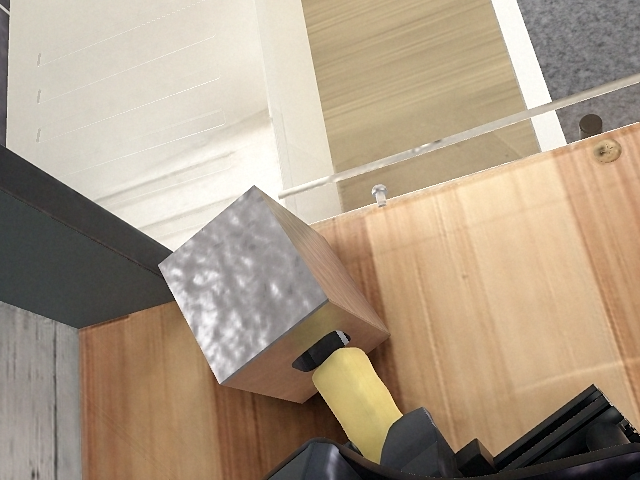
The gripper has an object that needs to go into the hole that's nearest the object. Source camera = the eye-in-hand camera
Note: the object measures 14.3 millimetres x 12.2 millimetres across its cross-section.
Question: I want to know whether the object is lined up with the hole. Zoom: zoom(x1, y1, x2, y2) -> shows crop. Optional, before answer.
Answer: zoom(250, 300, 430, 480)
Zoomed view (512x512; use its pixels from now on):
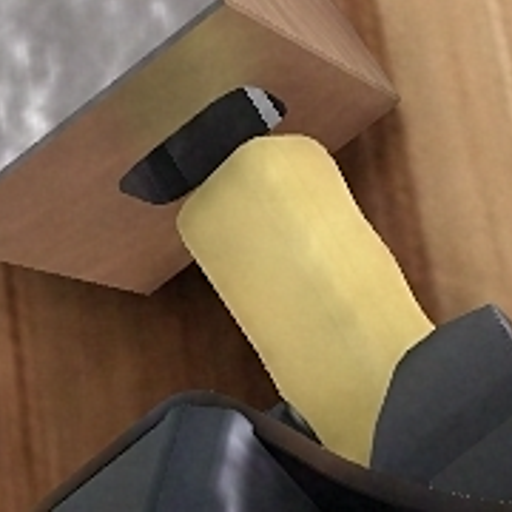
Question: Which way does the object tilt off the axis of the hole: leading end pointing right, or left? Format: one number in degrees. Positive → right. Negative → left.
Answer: -1
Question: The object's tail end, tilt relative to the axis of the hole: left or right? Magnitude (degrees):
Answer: Right, 1 deg
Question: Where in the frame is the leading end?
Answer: (237, 169)
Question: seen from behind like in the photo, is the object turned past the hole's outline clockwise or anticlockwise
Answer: anticlockwise
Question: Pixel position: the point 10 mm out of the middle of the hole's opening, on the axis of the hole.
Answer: (256, 232)
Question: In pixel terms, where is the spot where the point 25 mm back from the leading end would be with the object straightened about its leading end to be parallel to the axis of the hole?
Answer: (378, 395)
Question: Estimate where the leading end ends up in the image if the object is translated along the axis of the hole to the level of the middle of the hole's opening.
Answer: (217, 136)
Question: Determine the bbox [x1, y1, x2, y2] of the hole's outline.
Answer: [118, 86, 286, 204]
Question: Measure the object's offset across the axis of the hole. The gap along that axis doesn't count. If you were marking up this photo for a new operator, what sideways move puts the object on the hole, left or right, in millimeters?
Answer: Left, 1.7 mm
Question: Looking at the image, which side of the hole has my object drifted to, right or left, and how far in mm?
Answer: Right, 1.7 mm
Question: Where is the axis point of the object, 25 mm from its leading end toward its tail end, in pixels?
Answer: (382, 394)
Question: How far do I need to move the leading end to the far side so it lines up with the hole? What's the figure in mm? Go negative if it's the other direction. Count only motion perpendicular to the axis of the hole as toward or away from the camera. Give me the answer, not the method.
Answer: 0.2
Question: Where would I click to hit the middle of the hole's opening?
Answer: (203, 147)
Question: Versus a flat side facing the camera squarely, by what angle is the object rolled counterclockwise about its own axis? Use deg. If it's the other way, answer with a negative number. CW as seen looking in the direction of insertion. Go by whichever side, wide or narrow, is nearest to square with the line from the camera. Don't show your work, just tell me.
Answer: 34
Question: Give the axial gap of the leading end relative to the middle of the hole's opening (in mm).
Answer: 3.8 mm
